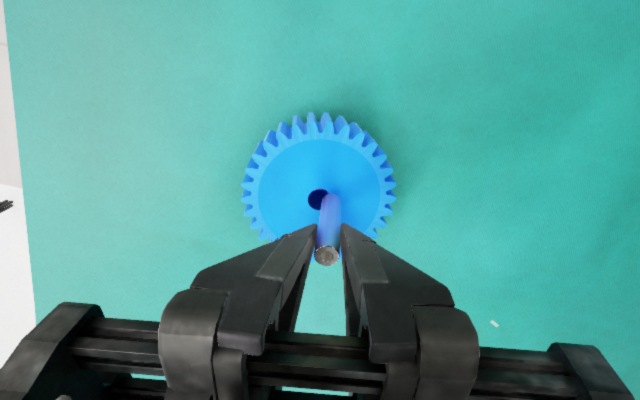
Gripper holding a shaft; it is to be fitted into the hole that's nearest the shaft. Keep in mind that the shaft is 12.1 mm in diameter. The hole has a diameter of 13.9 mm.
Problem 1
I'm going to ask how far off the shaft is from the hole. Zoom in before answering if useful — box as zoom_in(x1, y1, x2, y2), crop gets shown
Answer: zoom_in(260, 170, 360, 270)
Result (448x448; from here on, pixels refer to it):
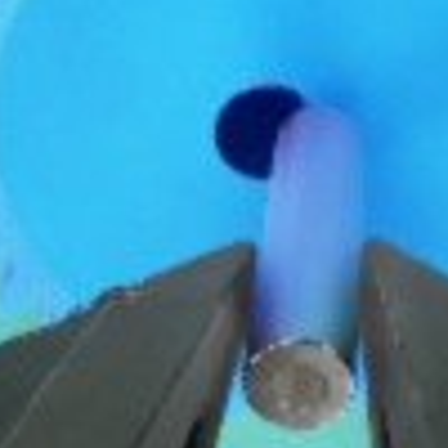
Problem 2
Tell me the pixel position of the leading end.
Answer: (320, 144)
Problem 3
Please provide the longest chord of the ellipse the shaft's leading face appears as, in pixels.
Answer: 88 px
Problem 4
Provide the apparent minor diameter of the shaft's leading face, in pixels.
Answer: 77 px
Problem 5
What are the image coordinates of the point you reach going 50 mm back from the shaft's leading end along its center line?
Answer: (300, 367)
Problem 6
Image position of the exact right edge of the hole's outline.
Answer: (316, 125)
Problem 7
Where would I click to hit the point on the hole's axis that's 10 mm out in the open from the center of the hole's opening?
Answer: (270, 164)
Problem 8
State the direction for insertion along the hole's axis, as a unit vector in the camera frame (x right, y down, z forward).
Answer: [-0.05, -0.42, 0.91]
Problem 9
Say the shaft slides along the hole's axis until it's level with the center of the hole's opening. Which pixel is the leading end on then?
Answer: (318, 132)
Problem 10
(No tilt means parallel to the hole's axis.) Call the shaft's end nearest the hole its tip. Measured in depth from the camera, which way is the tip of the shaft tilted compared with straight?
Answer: Toward the camera
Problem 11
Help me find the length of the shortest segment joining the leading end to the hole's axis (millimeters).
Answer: 7 mm
